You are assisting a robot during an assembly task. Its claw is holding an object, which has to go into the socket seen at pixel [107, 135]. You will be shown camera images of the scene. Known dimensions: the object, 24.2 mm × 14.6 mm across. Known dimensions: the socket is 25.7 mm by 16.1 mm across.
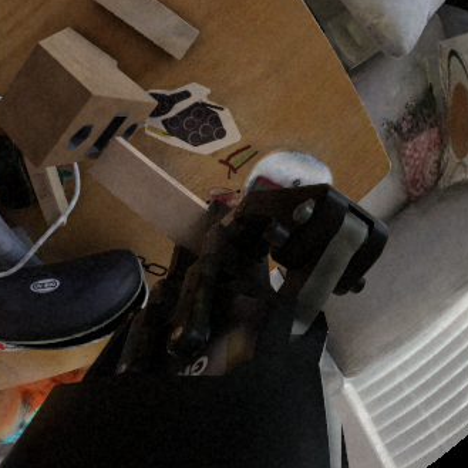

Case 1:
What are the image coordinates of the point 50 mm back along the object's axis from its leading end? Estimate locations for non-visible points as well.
(176,212)
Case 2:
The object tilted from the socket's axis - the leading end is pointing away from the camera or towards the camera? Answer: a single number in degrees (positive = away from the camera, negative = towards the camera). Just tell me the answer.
-7
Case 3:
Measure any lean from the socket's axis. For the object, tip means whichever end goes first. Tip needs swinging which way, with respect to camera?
Away from the camera.
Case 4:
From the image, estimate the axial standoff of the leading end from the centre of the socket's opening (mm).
4 mm
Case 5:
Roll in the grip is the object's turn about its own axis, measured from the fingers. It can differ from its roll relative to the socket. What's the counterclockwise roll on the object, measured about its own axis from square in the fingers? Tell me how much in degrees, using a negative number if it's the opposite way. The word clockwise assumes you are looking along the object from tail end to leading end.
-11
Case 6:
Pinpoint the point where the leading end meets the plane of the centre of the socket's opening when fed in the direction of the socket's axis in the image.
(98,148)
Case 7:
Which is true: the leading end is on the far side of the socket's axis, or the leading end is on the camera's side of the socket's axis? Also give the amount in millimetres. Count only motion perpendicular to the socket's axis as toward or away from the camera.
Unclear from this view: somewhere between 0 mm and 11 mm to the far side. A closer look or another angle would help.
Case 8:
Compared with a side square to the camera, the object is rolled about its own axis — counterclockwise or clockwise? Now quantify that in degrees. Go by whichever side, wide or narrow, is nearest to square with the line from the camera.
counterclockwise, 12°
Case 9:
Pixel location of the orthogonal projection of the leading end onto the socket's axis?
(112,140)
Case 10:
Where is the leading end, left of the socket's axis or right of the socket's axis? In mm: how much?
left, 9 mm
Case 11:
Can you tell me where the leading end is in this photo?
(104,153)
